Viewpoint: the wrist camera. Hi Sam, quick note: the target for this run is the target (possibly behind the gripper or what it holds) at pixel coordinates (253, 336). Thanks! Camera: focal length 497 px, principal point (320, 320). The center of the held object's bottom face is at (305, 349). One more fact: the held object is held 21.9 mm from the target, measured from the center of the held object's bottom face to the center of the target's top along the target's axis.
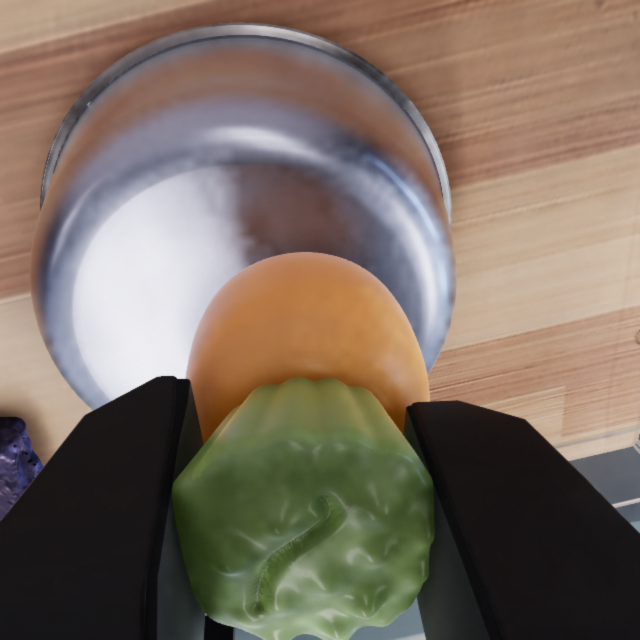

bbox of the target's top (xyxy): [47, 137, 439, 468]
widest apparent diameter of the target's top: 393 px
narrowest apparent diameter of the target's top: 330 px
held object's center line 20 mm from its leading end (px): (307, 423)
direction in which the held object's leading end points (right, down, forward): [-0.05, -0.47, 0.88]
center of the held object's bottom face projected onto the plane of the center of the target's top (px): (297, 290)
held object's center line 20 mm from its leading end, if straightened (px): (315, 429)

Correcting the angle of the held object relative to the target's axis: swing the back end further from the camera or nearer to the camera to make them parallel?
further

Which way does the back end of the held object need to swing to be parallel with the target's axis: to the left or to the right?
right

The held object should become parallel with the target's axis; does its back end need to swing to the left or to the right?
right

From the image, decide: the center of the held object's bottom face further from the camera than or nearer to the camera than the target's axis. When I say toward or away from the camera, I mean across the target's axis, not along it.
nearer

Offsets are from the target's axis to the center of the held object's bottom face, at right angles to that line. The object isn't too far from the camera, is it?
No, it isn't.
